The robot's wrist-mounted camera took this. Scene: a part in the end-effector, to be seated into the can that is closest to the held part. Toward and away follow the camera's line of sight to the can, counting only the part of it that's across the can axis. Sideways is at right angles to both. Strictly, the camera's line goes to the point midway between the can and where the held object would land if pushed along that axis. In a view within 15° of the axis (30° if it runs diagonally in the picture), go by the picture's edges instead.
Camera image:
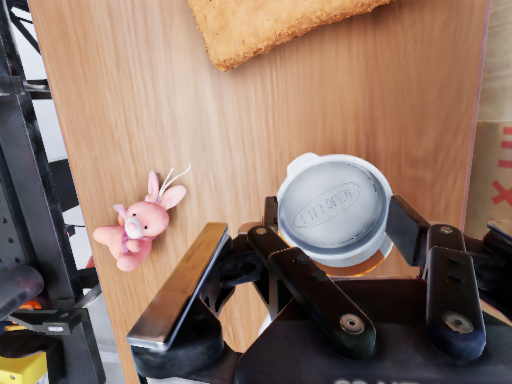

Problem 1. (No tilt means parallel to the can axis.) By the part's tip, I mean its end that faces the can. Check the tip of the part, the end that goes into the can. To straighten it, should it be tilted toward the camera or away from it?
Away from it
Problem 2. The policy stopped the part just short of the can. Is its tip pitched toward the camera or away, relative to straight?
Its tip is pitched toward the camera.
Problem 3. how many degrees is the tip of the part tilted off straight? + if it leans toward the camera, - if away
+8°
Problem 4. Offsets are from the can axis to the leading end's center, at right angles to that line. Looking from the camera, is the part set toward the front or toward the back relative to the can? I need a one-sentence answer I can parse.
It is set toward the front.
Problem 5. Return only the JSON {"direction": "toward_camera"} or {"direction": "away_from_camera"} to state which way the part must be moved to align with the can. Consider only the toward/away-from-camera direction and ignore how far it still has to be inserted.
{"direction": "away_from_camera"}
